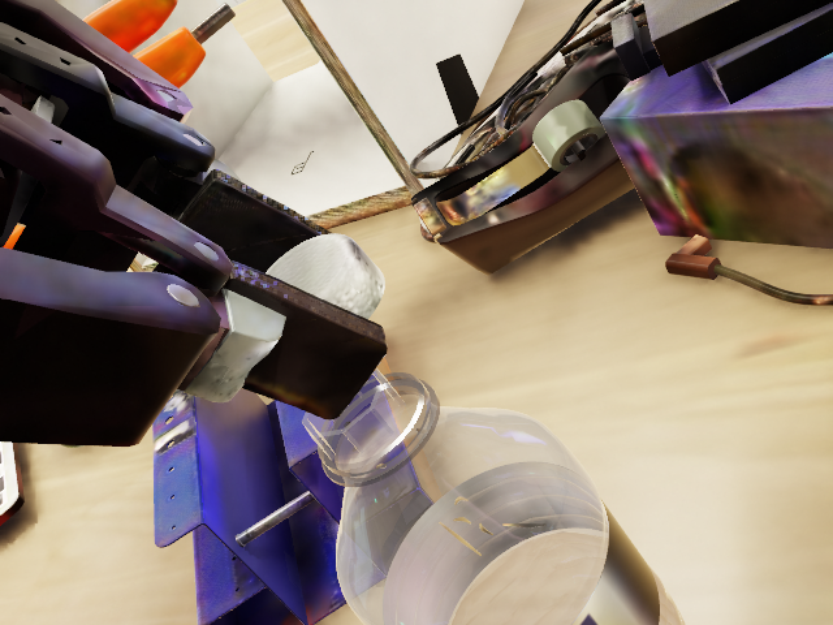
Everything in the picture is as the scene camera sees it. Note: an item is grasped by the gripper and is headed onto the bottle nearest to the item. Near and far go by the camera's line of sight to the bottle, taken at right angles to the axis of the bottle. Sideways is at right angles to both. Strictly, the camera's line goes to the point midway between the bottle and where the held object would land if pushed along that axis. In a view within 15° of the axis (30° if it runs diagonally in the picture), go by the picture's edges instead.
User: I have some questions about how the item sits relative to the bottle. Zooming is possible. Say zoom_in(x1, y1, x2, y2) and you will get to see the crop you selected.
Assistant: zoom_in(220, 240, 500, 520)
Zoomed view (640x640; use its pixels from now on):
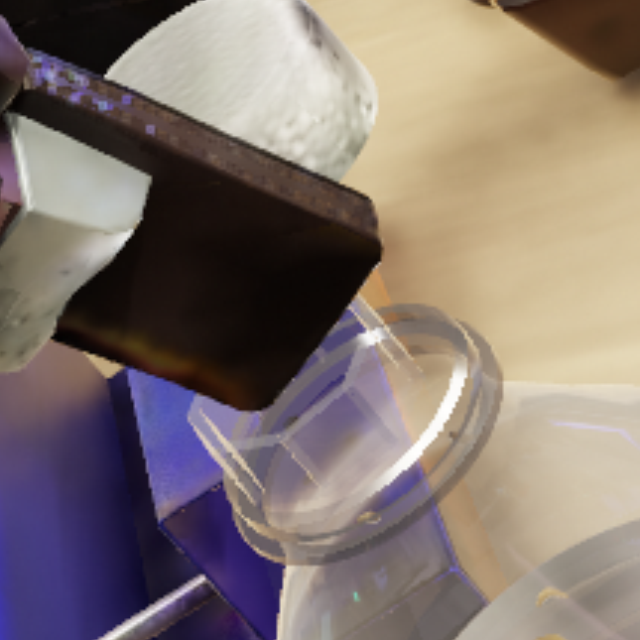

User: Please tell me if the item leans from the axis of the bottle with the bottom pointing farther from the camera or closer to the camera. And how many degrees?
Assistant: farther, 4 degrees

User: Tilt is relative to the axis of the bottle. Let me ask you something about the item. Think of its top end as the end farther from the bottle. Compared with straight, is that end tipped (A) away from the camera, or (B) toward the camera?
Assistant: B

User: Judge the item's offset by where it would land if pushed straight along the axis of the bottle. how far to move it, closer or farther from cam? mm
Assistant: closer, 8.0 mm

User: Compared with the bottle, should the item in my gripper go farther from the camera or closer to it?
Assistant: It should go closer to the camera.

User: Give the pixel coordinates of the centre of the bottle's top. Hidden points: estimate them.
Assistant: (282, 367)

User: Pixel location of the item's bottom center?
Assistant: (256, 157)

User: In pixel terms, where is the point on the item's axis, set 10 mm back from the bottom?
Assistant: (198, 84)

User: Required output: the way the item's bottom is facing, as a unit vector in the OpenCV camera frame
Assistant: [0.48, 0.66, 0.57]

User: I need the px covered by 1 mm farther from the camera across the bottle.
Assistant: 5.7

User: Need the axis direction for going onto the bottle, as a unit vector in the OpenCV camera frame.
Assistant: [0.51, 0.70, 0.51]

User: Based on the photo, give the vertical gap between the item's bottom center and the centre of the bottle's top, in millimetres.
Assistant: 14.8 mm

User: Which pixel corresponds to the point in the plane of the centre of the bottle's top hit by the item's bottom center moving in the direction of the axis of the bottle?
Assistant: (339, 264)

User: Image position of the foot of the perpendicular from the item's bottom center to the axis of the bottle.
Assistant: (193, 260)
